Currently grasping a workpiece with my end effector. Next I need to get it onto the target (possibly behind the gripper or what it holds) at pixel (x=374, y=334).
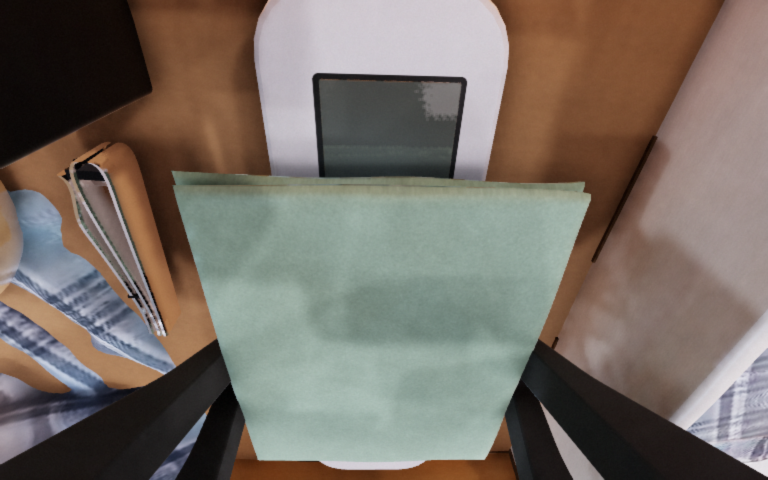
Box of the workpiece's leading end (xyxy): [179, 167, 580, 441]
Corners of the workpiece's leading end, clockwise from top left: [179, 167], [580, 177], [482, 441], [263, 440]
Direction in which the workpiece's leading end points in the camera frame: [-0.01, -0.60, 0.80]
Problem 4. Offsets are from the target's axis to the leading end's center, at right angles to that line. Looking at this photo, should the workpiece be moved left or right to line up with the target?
It should be moved left.
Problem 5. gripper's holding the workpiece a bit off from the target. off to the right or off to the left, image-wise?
to the right
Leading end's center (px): [377, 345]
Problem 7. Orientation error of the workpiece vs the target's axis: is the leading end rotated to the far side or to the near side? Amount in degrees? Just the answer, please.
Near side, 1°
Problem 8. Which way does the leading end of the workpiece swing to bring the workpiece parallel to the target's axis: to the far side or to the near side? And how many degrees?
Far side, 1°
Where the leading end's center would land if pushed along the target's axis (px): [377, 341]
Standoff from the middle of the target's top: 1.4 mm
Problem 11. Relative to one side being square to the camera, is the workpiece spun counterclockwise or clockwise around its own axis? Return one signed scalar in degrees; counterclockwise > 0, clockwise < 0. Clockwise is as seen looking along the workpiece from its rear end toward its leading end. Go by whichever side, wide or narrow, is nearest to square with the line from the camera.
-1
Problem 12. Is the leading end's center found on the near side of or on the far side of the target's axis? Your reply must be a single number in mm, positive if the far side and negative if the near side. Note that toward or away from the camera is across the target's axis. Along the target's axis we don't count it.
2.8
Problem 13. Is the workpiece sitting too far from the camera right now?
Yes
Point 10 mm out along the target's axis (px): [374, 367]
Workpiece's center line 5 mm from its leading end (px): [377, 362]
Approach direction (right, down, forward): [-0.01, -0.58, 0.82]
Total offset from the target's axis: 2.8 mm
